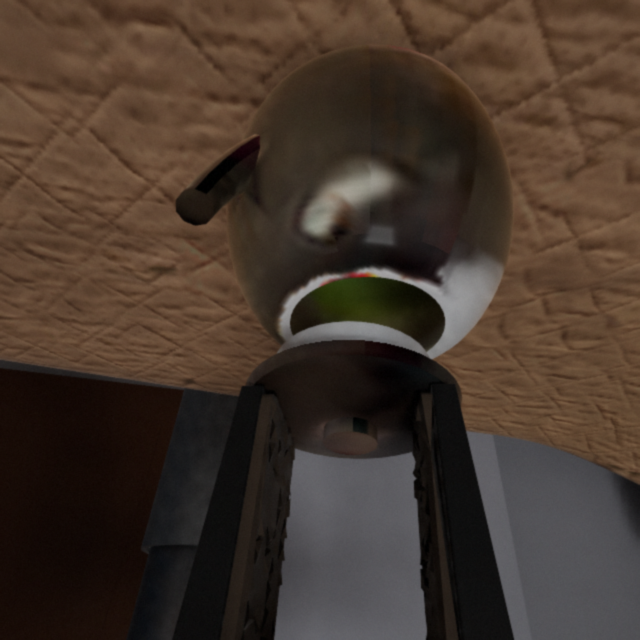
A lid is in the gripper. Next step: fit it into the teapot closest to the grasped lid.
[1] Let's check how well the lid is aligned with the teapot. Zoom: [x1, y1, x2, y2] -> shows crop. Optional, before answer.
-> [170, 150, 510, 490]
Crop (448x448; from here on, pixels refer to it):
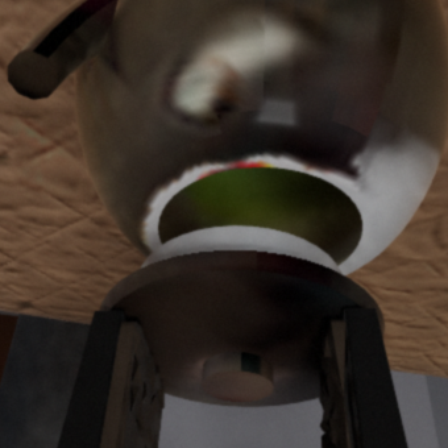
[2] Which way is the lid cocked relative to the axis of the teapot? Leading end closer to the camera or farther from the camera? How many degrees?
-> 3.5° farther
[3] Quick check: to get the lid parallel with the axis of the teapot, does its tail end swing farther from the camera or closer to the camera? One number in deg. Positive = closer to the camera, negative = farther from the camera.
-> -3.5
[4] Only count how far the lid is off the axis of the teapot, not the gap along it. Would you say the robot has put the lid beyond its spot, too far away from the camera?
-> No
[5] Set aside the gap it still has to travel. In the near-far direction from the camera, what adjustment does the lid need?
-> Move it farther from the camera.
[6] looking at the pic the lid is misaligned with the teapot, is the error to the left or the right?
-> to the left
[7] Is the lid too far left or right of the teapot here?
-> left
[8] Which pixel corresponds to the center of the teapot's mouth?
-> (258, 235)
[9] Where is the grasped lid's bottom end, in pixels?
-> (239, 291)
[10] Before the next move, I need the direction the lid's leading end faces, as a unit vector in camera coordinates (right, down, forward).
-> [0.07, -0.76, 0.65]
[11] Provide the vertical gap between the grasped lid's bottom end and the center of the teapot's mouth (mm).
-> 15.7
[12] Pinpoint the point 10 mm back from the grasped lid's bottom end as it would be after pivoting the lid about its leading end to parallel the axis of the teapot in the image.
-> (238, 345)
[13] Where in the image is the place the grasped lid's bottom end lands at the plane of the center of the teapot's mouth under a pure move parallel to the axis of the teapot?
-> (240, 219)
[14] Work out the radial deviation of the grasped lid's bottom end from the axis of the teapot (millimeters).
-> 6.2
